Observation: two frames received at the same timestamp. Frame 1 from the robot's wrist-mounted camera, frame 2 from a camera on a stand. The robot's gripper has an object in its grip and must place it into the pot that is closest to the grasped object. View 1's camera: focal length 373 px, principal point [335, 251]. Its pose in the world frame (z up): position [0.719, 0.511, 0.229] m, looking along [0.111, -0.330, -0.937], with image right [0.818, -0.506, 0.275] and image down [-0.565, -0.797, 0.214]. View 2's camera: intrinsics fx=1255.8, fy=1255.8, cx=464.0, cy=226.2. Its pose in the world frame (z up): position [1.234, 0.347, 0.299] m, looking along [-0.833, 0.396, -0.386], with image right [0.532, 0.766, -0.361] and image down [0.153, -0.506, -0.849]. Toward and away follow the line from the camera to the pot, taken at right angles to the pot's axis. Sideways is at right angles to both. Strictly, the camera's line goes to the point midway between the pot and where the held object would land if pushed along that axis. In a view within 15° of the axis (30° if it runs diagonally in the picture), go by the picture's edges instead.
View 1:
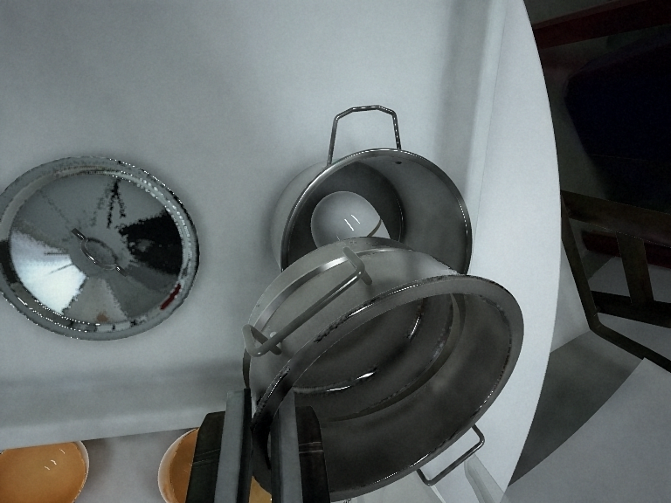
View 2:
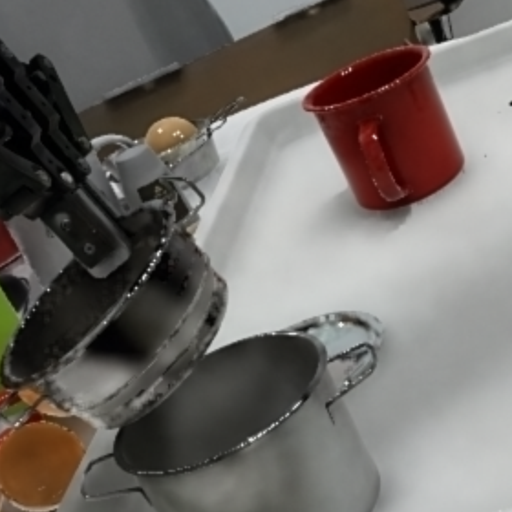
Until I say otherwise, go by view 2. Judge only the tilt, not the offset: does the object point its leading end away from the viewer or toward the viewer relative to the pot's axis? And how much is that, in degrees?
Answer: away, 1°

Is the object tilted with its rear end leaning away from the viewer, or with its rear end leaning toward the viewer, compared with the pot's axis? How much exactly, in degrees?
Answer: toward, 1°

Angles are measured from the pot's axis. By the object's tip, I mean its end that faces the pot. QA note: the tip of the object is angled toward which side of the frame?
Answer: Right

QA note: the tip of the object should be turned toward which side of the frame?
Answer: Left

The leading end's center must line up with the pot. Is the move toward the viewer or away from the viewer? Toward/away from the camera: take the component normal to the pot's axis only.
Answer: toward

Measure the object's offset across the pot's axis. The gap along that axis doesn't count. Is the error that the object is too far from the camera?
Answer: Yes

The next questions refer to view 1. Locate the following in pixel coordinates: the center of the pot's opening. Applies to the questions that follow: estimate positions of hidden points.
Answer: [384, 255]

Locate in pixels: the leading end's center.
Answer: [342, 320]

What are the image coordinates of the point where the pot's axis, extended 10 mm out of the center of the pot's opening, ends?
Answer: [393, 260]

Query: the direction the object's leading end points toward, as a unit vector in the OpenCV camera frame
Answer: [-0.39, -0.49, 0.78]

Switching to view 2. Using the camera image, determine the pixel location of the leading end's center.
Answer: [162, 353]

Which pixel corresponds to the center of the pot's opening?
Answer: [219, 397]

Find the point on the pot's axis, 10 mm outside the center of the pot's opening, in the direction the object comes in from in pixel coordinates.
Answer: [209, 378]

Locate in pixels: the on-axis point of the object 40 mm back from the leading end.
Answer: [92, 296]

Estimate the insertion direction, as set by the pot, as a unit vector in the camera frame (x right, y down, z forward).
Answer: [0.36, 0.85, 0.39]

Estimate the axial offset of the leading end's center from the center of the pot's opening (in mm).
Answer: 17 mm

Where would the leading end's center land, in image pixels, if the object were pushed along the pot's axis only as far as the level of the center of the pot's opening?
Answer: [180, 384]

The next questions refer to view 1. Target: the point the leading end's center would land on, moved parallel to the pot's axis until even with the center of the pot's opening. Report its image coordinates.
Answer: [331, 306]

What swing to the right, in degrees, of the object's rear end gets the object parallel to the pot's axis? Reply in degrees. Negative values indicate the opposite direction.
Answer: -8

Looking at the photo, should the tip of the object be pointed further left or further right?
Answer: It should be pointed further right.

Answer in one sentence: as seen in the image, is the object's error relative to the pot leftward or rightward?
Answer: Its error is leftward.

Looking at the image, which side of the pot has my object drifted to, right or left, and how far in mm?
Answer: Left, 25 mm
